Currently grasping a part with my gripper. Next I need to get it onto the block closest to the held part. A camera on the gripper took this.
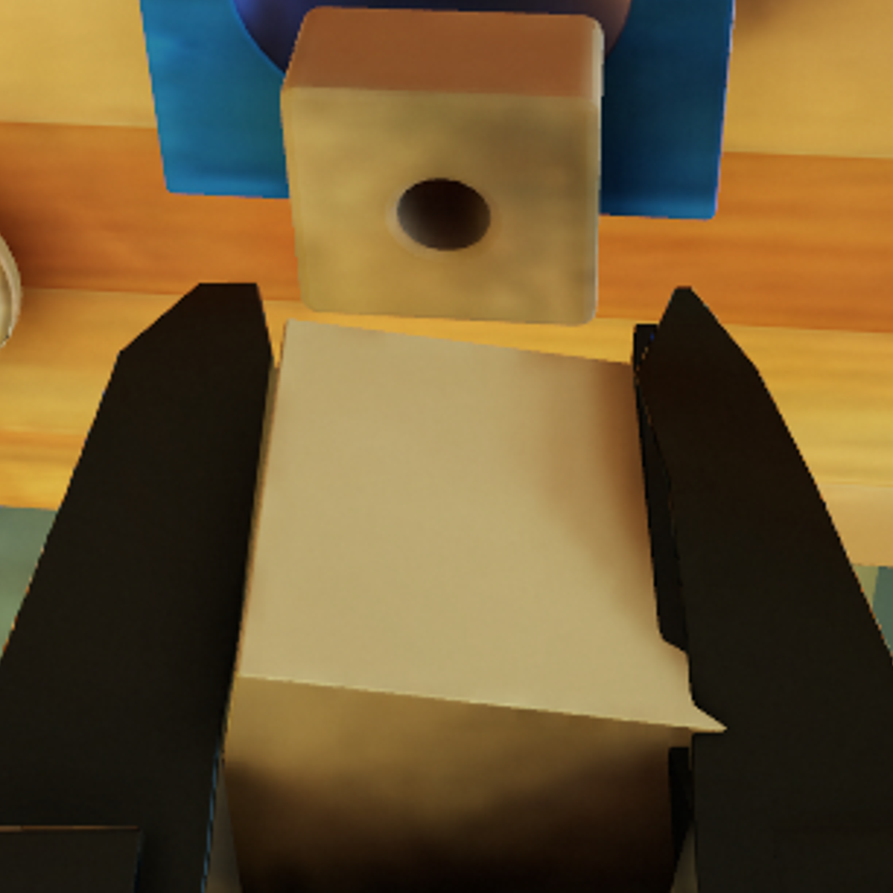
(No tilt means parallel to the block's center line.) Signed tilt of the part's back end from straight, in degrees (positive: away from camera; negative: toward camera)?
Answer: -2.8°

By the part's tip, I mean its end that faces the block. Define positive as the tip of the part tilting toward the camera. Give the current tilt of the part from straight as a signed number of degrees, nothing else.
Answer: -2.8

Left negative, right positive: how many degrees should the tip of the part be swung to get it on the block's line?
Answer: 5.1°

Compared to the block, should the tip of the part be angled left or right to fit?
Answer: Right.

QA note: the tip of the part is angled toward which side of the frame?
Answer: Left

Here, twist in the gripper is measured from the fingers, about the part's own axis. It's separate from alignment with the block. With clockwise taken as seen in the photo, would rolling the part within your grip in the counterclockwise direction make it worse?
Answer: No

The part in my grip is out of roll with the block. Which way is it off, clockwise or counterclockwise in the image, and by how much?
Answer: Clockwise, by 11.2°.

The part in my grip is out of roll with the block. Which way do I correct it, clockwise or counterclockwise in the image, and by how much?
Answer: Counterclockwise, by 11.2°.

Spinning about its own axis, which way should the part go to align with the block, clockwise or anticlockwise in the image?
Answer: It should go anticlockwise.

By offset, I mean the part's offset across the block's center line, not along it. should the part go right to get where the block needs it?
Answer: no

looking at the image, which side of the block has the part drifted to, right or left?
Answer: right

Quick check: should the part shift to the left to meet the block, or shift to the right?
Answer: It should shift to the left.

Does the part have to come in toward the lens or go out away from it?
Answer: out
